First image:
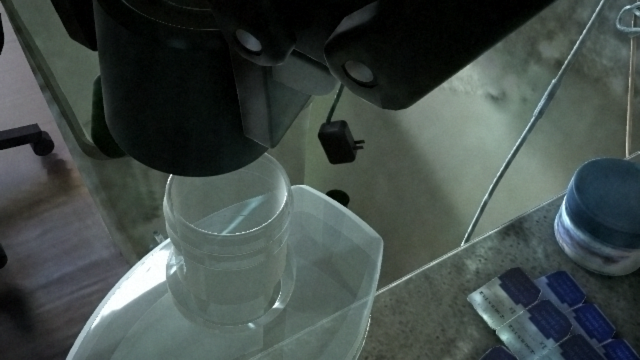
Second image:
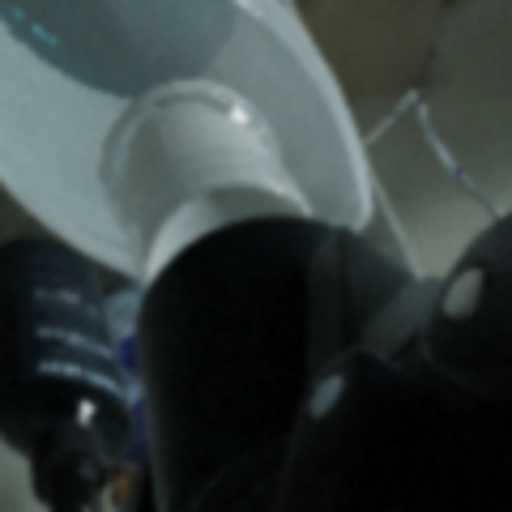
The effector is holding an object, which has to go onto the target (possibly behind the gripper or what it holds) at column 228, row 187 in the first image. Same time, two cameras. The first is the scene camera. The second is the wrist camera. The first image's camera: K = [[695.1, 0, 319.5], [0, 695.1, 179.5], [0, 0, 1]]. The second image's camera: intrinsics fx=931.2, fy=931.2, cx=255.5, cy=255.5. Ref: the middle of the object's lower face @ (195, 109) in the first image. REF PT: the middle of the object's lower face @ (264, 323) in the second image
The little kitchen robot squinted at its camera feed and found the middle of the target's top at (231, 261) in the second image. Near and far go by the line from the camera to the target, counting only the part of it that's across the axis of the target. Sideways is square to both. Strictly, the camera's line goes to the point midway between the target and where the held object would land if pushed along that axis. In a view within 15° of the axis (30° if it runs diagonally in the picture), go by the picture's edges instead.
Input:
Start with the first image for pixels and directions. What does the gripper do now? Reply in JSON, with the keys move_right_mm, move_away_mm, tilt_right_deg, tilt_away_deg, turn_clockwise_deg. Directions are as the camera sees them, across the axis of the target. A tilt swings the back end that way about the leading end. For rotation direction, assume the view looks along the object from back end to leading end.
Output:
{"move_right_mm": 7.0, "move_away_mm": 1.8, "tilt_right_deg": -5, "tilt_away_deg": 5, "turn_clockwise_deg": 0}
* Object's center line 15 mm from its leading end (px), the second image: (282, 387)
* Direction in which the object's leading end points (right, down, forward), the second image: [-0.17, -0.57, 0.80]
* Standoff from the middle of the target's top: 31.3 mm
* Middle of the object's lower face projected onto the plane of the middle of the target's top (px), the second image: (220, 231)
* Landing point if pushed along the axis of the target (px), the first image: (203, 194)
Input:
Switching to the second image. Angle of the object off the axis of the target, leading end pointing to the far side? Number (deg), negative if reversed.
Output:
-3
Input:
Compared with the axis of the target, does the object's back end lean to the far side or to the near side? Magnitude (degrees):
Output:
3° to the far side
